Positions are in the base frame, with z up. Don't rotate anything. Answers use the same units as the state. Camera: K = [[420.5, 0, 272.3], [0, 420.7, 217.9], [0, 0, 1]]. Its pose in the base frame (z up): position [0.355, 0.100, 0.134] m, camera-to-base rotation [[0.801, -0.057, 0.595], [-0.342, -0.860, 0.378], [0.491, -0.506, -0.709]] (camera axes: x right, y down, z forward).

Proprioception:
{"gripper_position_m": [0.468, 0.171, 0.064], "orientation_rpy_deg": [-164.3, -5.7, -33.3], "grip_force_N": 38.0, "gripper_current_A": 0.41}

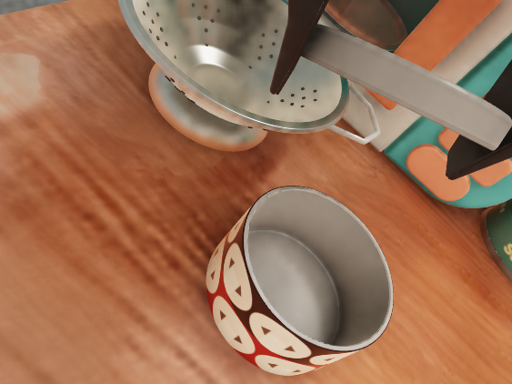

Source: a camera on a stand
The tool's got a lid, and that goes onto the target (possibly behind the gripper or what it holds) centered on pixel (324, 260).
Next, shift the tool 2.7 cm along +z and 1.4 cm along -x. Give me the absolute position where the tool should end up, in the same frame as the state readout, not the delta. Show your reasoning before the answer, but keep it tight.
Now at [0.468, 0.171, 0.064]
Move by [-0.014, 0.000, 0.027]
x: 0.468 - 0.014 = 0.454
y: 0.171 + 0.000 = 0.171
z: 0.064 + 0.027 = 0.091
=> [0.454, 0.171, 0.091]
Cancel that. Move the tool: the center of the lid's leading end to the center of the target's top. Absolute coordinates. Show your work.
Now at [0.468, 0.171, 0.064]
Move by [-0.010, -0.032, -0.045]
x: 0.468 - 0.010 = 0.458
y: 0.171 - 0.032 = 0.139
z: 0.064 - 0.045 = 0.019
=> [0.458, 0.139, 0.019]
